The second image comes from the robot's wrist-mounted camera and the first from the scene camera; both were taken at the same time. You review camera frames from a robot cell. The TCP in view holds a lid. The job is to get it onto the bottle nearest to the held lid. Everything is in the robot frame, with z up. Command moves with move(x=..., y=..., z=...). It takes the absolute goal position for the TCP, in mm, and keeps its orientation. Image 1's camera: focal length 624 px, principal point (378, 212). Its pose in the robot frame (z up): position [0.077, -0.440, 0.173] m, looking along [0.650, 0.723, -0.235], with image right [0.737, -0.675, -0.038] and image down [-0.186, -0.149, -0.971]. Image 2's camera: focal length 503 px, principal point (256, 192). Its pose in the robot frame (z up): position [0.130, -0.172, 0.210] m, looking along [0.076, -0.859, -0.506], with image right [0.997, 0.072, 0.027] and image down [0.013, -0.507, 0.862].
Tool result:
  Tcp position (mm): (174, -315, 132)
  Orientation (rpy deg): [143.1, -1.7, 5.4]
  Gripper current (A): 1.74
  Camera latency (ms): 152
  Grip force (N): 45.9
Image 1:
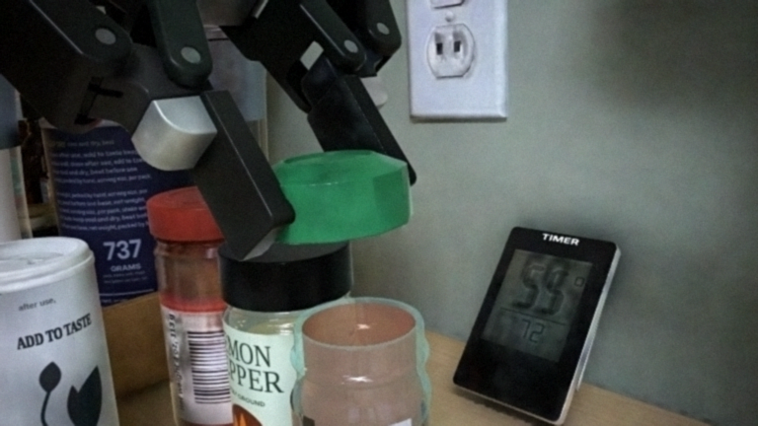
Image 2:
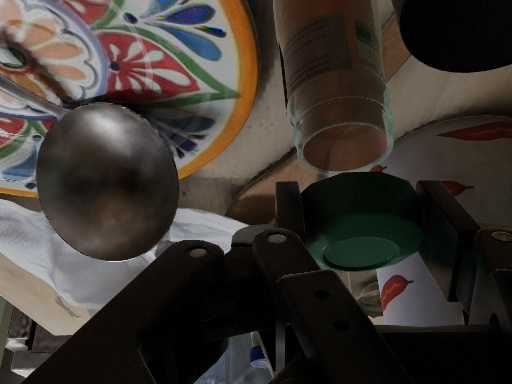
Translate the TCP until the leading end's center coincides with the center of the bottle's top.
move(x=176, y=-321, z=106)

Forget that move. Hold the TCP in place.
move(x=174, y=-315, z=132)
